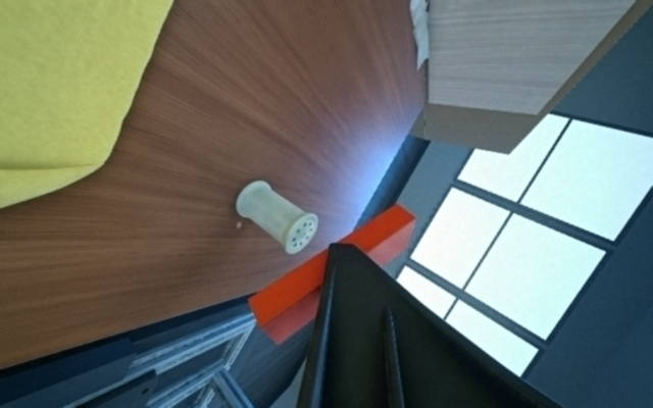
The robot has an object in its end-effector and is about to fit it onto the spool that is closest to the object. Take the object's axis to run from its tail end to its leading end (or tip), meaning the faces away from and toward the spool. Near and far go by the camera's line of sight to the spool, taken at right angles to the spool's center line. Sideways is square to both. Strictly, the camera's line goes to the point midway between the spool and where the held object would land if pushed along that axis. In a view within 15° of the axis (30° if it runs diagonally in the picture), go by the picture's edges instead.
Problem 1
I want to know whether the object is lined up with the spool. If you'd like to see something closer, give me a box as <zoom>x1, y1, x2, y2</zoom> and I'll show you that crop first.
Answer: <zoom>230, 138, 500, 408</zoom>
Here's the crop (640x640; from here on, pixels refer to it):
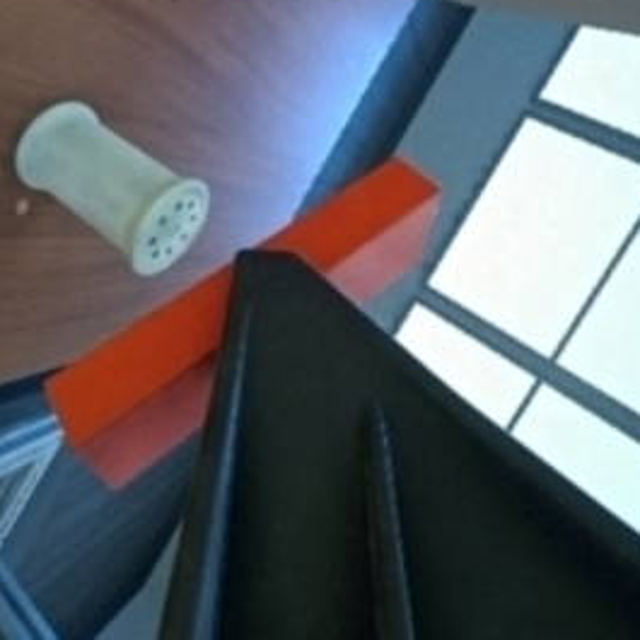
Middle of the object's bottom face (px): [248, 287]
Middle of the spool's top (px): [174, 229]
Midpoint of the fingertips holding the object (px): [272, 289]
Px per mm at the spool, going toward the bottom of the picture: 3.8
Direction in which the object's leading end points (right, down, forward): [-0.56, -0.55, 0.61]
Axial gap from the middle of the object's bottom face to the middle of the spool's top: 29.1 mm
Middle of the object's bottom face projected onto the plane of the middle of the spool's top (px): [156, 219]
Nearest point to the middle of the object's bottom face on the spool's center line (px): [261, 292]
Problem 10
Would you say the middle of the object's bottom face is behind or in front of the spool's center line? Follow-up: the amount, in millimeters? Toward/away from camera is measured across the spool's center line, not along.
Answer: 11.3 mm in front
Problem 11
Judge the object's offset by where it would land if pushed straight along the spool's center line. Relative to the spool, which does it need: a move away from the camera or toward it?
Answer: away
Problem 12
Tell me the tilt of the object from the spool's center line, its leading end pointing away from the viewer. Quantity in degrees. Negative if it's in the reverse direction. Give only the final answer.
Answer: 10
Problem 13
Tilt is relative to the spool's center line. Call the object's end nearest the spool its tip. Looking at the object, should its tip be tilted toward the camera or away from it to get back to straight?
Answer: toward
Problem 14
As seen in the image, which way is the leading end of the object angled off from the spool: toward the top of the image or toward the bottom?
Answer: top
